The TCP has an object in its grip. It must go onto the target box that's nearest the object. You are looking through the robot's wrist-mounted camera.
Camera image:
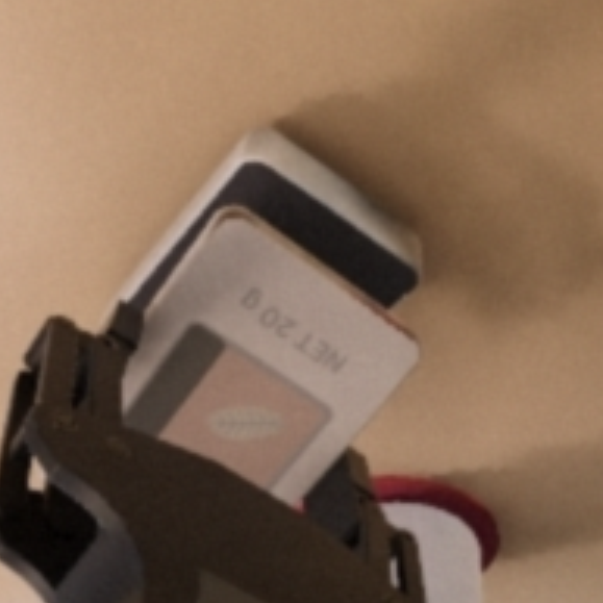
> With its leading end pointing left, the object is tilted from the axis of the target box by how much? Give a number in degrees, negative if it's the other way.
6

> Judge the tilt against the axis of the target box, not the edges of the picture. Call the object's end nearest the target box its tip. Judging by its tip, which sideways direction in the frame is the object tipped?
Left

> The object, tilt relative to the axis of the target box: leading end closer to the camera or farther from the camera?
Farther

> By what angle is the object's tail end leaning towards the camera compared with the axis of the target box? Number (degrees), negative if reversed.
24

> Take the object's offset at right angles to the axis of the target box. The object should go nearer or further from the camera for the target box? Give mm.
Nearer, 6 mm.

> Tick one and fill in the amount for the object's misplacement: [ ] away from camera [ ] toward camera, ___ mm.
Away from camera, 6 mm
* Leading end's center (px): [225, 402]
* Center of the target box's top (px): [244, 315]
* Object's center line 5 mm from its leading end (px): [225, 410]
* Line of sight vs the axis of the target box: 42 deg
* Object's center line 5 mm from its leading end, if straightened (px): [222, 416]
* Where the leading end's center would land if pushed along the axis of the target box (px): [241, 331]
